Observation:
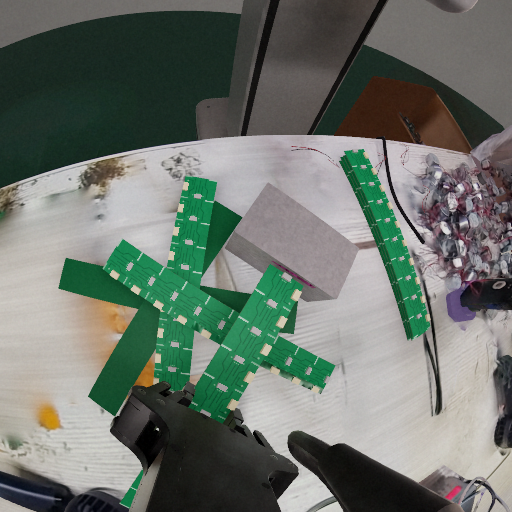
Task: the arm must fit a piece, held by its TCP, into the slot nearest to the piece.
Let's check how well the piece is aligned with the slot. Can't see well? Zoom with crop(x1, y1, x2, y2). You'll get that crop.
crop(210, 210, 420, 420)
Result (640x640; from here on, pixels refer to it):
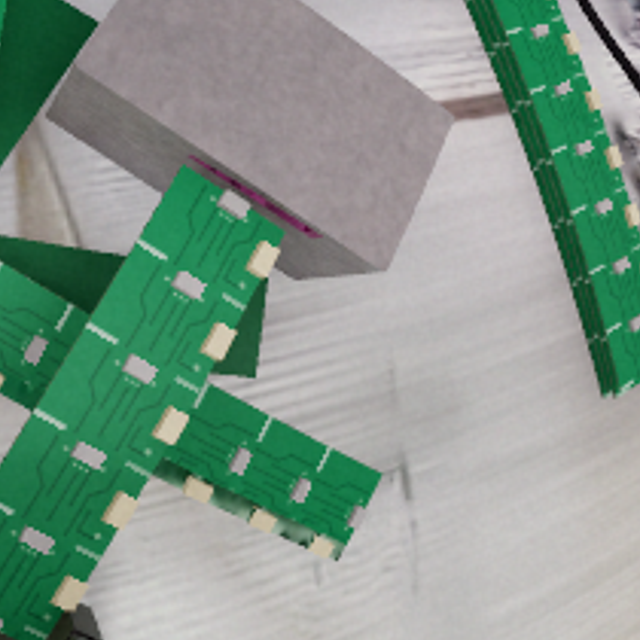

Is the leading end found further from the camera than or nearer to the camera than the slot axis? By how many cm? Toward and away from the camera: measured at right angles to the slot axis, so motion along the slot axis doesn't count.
Unclear from this view: somewhere between 0.50 cm nearer and 0.60 cm further. A closer look or another angle would help.

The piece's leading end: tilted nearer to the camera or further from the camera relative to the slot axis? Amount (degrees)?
further, 3°

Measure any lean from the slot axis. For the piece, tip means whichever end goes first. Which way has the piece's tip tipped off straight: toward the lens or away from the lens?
Away from the lens, by 3°.

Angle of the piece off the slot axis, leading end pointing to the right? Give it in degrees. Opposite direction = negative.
0
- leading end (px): (236, 197)
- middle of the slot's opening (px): (256, 196)
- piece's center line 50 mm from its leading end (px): (133, 379)
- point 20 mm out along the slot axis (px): (216, 267)
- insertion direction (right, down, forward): [0.50, -0.81, 0.30]
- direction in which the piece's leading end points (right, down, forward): [0.49, -0.80, 0.35]
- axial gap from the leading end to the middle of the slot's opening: 0.28 cm
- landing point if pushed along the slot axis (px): (241, 187)
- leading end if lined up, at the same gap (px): (250, 206)
